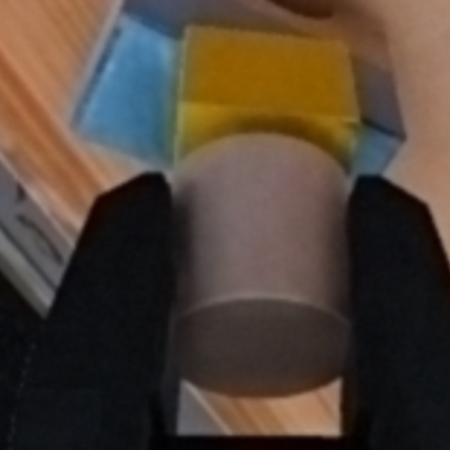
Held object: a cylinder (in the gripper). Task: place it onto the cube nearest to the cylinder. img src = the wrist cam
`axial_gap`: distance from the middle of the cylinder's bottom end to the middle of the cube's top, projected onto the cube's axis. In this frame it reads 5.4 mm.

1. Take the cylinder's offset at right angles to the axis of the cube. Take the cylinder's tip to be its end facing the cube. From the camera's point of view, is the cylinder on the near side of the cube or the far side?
The near side.
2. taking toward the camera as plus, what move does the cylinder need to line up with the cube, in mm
-3 mm
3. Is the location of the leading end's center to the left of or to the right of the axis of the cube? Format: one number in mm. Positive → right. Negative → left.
0
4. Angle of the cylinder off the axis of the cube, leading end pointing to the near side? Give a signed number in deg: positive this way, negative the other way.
14
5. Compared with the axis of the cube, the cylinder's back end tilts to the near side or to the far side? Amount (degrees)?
far side, 14°
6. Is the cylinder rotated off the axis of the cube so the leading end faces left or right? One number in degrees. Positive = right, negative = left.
1
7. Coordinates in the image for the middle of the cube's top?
(260, 187)
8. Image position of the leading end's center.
(259, 190)
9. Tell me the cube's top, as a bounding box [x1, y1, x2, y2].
[166, 105, 363, 259]
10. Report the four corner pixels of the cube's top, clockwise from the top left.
(177, 105), (363, 124), (334, 259), (166, 245)
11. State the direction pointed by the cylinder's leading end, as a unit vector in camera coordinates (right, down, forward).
[-0.02, -0.81, 0.59]
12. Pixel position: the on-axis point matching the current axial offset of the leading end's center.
(261, 206)
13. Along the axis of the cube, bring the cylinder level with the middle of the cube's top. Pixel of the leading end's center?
(259, 171)
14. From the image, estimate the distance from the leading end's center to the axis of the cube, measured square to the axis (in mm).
3 mm
